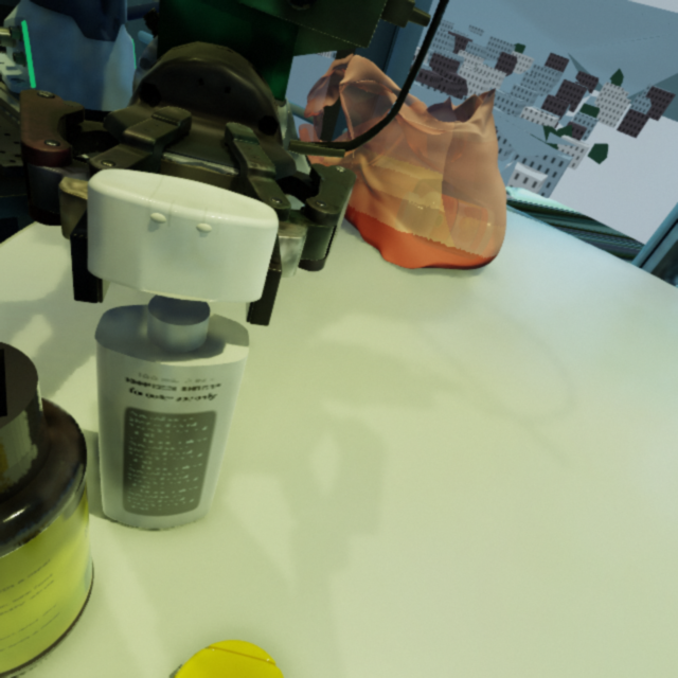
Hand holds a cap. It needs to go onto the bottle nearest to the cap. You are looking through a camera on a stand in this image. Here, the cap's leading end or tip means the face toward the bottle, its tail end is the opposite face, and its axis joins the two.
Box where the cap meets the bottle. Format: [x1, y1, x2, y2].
[50, 150, 300, 400]
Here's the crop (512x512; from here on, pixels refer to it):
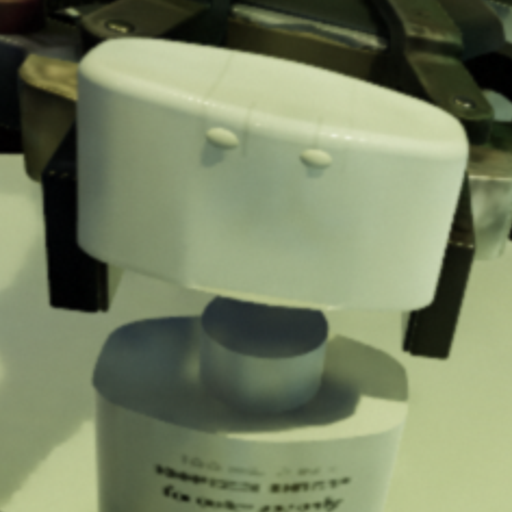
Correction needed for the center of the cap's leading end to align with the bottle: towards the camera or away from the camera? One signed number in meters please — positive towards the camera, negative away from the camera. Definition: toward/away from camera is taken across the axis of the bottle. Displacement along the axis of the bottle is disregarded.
-0.0026
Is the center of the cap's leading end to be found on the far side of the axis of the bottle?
no
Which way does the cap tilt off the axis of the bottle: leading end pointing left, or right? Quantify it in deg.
1 degree left
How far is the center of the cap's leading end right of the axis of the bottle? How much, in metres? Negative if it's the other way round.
-0.0006
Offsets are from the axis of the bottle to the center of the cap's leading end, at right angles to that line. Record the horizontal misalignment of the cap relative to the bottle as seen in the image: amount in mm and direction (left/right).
0.6 mm left
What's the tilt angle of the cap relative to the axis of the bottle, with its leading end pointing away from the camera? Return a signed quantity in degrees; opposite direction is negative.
-8
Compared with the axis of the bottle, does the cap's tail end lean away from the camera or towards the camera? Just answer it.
away
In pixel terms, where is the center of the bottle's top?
(266, 321)
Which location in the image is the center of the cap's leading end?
(268, 255)
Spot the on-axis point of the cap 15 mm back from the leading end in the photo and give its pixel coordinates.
(281, 151)
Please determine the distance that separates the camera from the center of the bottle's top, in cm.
14.7 cm
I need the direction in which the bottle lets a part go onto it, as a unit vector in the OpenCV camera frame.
[-0.29, 0.76, 0.59]
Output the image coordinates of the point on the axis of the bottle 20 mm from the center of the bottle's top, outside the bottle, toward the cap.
(279, 204)
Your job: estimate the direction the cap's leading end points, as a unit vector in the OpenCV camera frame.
[-0.27, 0.84, 0.47]
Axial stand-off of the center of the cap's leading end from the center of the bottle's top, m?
0.0133 m
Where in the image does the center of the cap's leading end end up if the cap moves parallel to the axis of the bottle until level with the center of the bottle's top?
(261, 331)
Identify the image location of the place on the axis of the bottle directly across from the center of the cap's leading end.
(274, 245)
